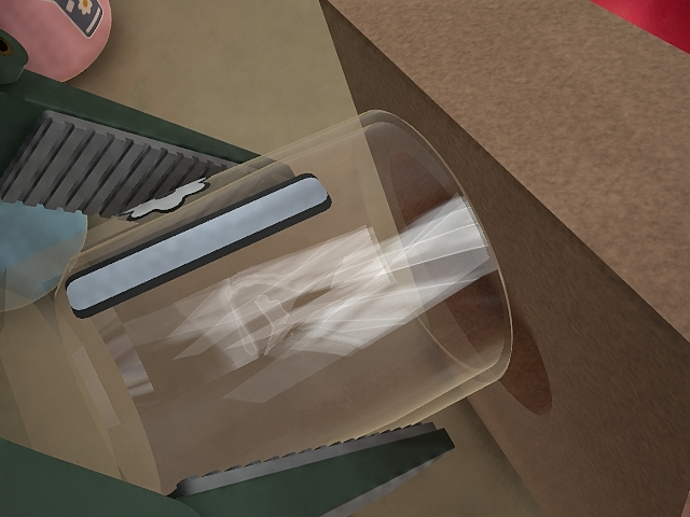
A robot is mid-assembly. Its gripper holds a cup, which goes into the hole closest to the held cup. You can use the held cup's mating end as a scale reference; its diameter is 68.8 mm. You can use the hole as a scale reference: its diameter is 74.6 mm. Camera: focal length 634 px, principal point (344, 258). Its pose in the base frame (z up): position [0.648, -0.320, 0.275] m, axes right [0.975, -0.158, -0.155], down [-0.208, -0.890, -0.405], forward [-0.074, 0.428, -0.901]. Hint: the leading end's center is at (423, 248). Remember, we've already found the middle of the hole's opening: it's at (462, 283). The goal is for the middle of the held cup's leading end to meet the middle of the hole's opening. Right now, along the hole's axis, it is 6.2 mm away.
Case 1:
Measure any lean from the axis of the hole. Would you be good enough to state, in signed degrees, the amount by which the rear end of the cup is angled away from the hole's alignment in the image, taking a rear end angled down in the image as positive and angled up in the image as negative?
-3°

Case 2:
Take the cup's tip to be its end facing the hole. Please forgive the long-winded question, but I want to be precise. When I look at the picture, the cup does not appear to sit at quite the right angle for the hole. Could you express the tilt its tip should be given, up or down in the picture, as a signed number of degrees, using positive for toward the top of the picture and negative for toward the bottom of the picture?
+3°

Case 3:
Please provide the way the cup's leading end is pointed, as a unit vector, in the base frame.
[0.93, 0.32, -0.18]

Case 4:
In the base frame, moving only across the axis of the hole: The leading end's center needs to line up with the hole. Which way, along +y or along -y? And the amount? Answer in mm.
7 mm -y

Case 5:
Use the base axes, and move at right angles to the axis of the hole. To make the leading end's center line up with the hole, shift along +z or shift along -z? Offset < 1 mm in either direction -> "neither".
-z

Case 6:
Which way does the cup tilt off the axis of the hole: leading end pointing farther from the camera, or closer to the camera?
Farther

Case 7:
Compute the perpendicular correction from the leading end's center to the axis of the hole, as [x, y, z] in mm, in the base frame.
[2.3, -6.9, -14.9]

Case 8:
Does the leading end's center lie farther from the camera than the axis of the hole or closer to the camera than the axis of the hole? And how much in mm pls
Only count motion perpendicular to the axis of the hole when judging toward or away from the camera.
11 mm closer

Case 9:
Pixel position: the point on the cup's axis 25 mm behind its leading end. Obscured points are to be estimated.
(330, 292)

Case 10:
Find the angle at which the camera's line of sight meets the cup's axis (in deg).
70

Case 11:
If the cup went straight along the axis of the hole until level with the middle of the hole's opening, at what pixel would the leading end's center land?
(446, 235)
